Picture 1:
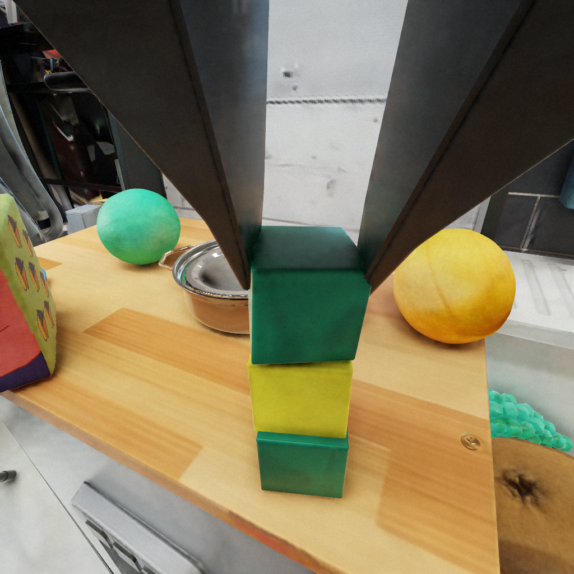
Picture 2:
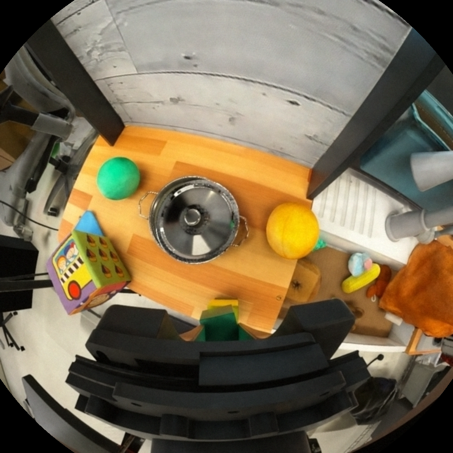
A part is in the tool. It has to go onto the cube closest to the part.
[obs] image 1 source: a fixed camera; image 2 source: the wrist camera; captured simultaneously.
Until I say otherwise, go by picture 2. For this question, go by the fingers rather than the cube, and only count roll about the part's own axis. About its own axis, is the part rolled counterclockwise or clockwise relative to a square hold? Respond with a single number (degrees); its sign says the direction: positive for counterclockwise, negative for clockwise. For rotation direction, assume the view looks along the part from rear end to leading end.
13
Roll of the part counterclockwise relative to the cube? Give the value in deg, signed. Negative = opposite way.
14
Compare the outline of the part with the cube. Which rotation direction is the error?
Counterclockwise
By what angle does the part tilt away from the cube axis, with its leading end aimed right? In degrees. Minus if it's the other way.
-5
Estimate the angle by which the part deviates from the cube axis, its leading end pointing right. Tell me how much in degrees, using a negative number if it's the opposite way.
-5
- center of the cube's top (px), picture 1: [302, 334]
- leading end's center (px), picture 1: [296, 330]
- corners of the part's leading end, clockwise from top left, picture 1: [248, 305], [330, 303], [355, 361], [251, 366]
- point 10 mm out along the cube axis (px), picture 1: [302, 308]
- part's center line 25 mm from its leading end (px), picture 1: [303, 257]
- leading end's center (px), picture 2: [220, 320]
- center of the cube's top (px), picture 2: [222, 320]
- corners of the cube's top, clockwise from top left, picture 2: [207, 305], [238, 305], [237, 334], [207, 333]
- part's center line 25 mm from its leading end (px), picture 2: [220, 330]
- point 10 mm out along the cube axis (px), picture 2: [221, 323]
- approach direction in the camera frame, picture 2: [0.05, 0.17, 0.99]
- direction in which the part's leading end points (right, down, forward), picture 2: [-0.04, 0.17, 0.99]
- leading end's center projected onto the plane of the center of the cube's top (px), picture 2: [220, 320]
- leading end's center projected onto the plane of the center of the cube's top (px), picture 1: [296, 334]
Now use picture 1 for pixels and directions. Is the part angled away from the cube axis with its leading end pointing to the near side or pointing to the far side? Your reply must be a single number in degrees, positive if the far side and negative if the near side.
0
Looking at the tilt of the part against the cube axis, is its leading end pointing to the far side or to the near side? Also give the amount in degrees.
0°
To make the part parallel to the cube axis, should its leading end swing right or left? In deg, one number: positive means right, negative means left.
5
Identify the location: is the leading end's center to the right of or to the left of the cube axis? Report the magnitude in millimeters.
left, 1.9 mm
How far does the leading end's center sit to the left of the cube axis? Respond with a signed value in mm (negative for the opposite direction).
1.9
